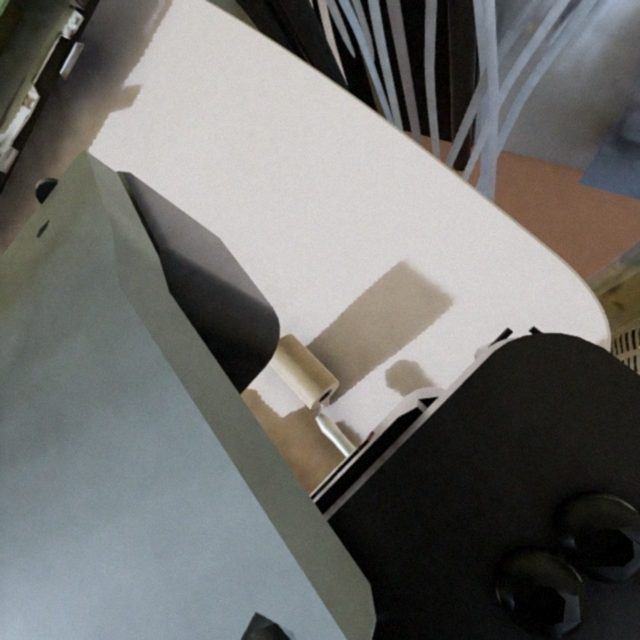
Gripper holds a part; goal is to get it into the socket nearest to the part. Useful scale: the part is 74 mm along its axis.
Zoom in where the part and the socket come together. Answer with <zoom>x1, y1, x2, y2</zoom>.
<zoom>280, 370, 380, 470</zoom>
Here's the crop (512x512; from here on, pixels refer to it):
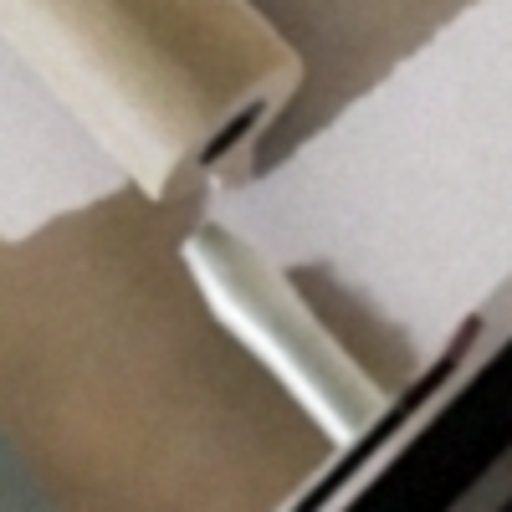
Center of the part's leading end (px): [198, 236]
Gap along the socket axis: 2.5 mm
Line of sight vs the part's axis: 79°
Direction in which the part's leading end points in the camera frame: [-0.66, -0.65, 0.36]
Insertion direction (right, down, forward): [-0.67, -0.65, 0.36]
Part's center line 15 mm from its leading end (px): [343, 400]
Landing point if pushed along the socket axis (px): [174, 210]
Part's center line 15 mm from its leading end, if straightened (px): [344, 398]
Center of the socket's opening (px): [232, 132]
